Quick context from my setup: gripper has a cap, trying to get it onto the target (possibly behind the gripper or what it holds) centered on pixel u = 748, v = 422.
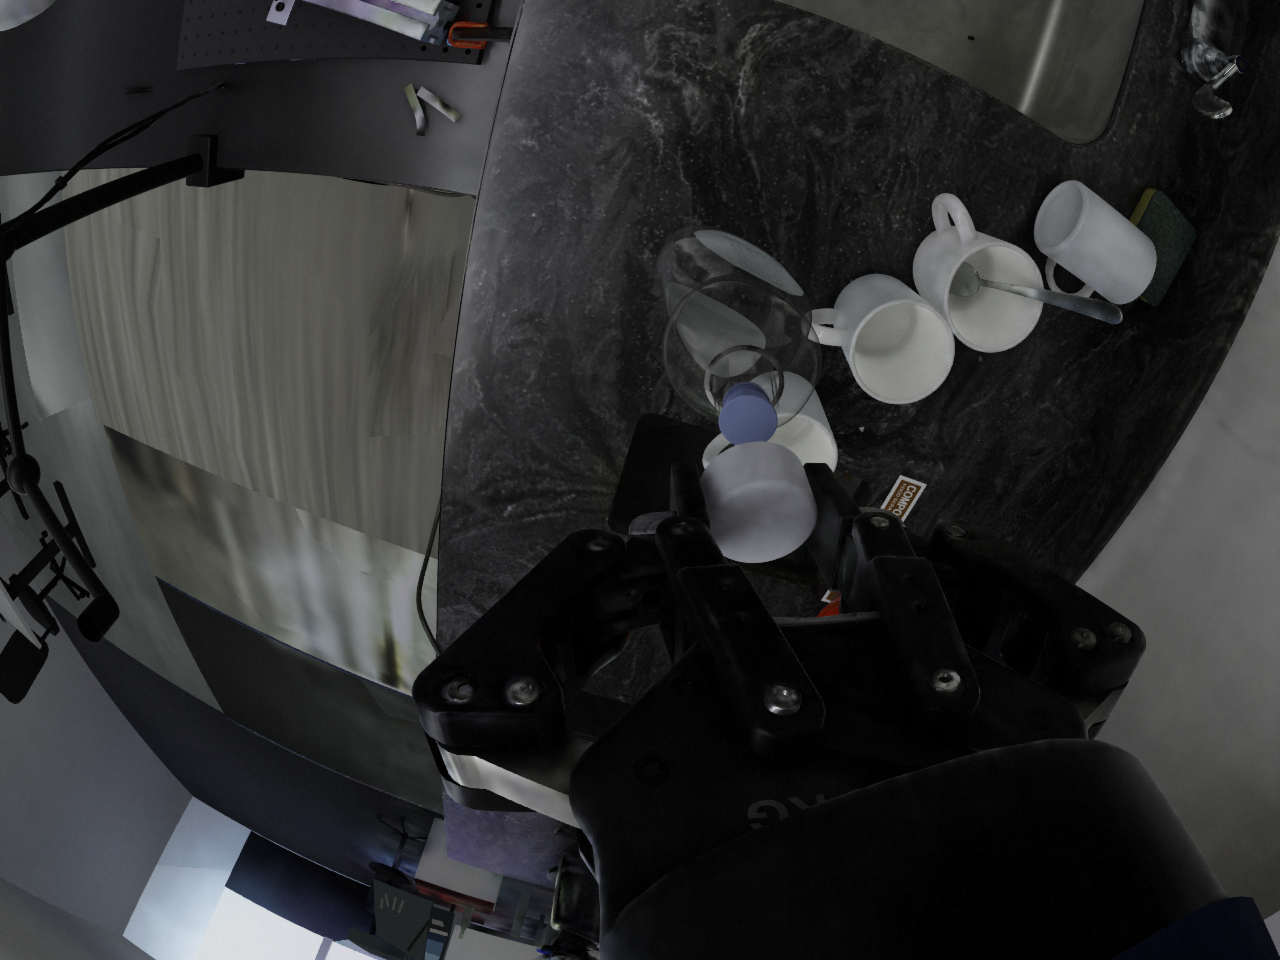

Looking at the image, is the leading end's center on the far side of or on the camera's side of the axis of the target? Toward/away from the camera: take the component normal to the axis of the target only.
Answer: Far side
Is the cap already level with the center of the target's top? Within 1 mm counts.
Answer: No
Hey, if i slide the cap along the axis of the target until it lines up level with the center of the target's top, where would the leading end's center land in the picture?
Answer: (748, 427)
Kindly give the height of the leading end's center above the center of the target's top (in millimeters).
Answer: 35.5 mm
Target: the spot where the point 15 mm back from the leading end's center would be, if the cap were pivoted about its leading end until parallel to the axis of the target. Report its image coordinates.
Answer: (753, 515)
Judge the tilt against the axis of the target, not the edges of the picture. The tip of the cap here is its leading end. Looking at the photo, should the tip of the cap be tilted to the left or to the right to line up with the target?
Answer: To the right.
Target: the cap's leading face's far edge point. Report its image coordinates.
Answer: (753, 523)
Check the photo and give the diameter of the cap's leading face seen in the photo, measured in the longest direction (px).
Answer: 108 px
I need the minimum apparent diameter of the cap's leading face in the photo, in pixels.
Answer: 81 px
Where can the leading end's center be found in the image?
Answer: (752, 484)
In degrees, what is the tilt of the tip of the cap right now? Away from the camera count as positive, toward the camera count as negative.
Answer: -7°
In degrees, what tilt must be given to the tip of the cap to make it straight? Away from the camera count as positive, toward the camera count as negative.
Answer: +7°
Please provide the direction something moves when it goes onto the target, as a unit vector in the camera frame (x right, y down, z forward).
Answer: [0.13, -0.55, 0.82]
